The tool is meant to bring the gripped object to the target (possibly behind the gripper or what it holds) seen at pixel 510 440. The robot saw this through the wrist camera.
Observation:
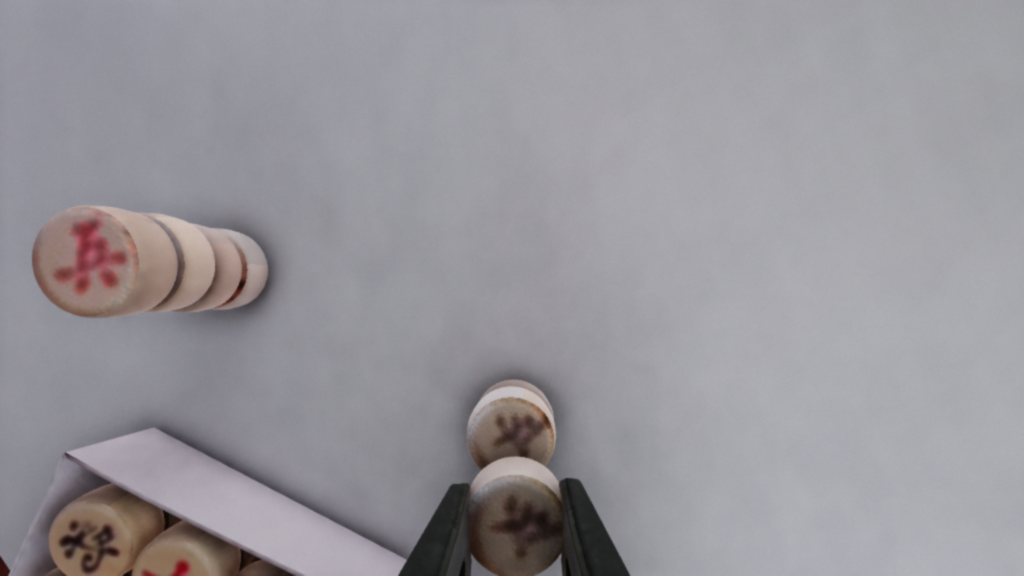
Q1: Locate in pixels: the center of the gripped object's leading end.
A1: (515, 502)

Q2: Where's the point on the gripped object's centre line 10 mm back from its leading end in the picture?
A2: (515, 528)

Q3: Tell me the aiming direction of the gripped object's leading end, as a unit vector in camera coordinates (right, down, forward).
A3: [0.02, 0.01, 1.00]

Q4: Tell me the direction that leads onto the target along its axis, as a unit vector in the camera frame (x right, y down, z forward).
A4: [0.02, -0.04, 1.00]

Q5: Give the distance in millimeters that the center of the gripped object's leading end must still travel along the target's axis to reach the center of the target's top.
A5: 7.0 mm

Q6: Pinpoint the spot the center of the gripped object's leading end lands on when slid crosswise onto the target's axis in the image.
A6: (510, 453)

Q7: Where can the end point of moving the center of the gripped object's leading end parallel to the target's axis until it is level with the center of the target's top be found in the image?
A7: (515, 486)

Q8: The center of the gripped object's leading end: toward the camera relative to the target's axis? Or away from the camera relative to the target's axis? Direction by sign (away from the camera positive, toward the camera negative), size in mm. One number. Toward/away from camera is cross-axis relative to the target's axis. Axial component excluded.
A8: +13.5

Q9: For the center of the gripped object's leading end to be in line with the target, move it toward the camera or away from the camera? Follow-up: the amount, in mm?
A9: Toward, 13.5 mm

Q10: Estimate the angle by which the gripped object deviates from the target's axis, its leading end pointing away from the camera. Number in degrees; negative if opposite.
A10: +3

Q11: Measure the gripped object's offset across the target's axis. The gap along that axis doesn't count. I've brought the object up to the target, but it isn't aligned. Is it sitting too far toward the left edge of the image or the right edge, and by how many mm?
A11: The right edge, 1.7 mm

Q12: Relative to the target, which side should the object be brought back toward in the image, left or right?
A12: Left
